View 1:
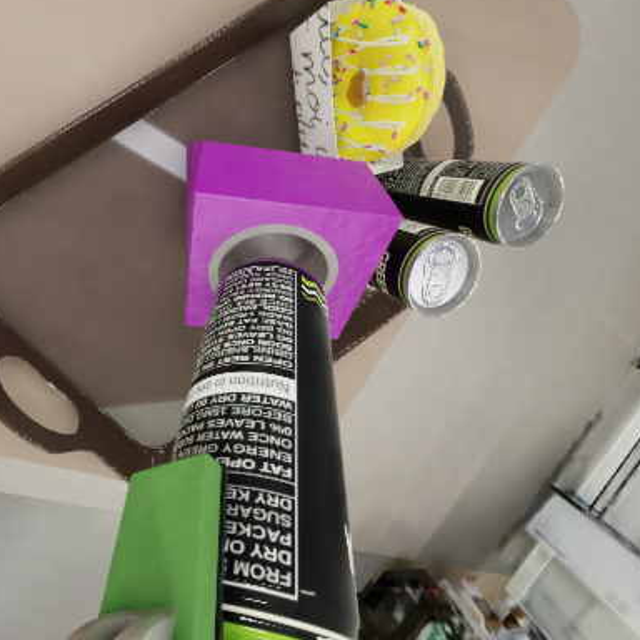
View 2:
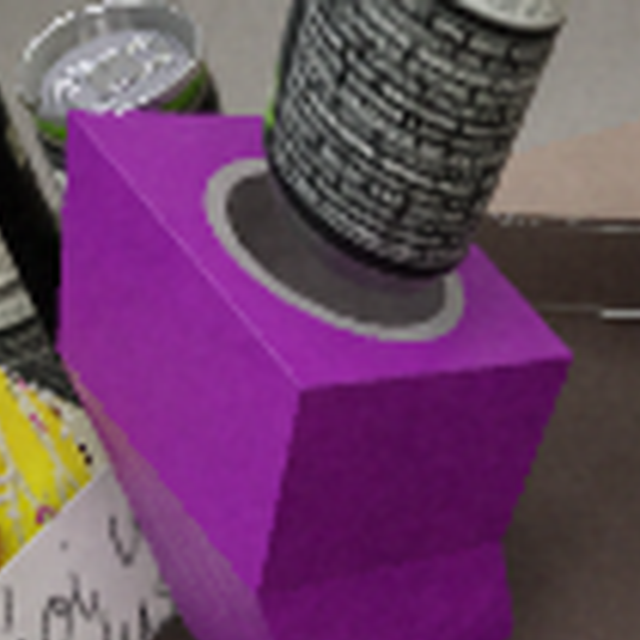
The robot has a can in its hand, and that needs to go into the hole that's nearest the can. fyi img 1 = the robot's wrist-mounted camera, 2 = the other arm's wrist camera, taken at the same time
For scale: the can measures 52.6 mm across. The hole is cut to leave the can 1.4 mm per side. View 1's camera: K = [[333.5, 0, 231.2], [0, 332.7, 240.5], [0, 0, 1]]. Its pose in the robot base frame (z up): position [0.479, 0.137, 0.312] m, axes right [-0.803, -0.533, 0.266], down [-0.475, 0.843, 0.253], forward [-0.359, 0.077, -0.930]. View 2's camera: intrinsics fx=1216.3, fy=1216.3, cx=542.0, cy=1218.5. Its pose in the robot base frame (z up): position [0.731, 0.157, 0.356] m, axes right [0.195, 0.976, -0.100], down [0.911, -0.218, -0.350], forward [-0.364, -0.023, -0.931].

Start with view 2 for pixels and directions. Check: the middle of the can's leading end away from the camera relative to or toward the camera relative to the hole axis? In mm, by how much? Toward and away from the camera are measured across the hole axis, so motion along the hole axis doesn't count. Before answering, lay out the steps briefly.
View 2: leading end at (357, 224), hole at (339, 248)
View 1: leading end at (270, 289), hole at (272, 276)
Let g be the gap along the axis, d the offset away from view 2's camera, and s the offset to the right in view 2
s ≈ 3.0 mm
In view 2 it looks 6.0 mm out along the axis: 0.9 g + 0.44 d = 6.0
In view 1 it looks -1.7 mm across the axis (right is positive): 0.5 d - 0.87 s = -1.7
Solving: g = 5.8 mm, d = 1.8 mm
Answer: Away, 1.8 mm
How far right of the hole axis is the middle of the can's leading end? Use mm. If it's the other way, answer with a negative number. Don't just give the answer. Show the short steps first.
Leading end at (357, 224), hole at (339, 248)
Gap along the axis ≈ 5.8 mm
Pushed straight in, it lands at (352, 250)
Its miss has a component of 13.0 px right
Scale that way ≈ 4.35 px/mm
Offset = 13.0 / 4.35 = 3.0 mm
Answer: 3.0
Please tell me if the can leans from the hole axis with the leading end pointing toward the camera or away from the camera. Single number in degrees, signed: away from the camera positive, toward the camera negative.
6
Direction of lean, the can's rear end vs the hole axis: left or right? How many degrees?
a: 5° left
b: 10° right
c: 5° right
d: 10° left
c
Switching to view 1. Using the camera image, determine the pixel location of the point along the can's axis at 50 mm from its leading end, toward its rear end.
(262, 382)
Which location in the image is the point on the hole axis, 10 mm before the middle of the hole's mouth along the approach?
(274, 290)
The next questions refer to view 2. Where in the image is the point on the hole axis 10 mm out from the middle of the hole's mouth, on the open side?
(349, 204)
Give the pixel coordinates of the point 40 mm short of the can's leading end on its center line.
(416, 42)
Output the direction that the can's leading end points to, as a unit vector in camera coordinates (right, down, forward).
[-0.45, 0.30, 0.84]
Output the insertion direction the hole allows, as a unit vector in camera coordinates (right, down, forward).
[-0.37, 0.41, 0.83]
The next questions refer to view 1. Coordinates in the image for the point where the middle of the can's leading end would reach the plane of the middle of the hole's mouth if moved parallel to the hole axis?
(269, 280)
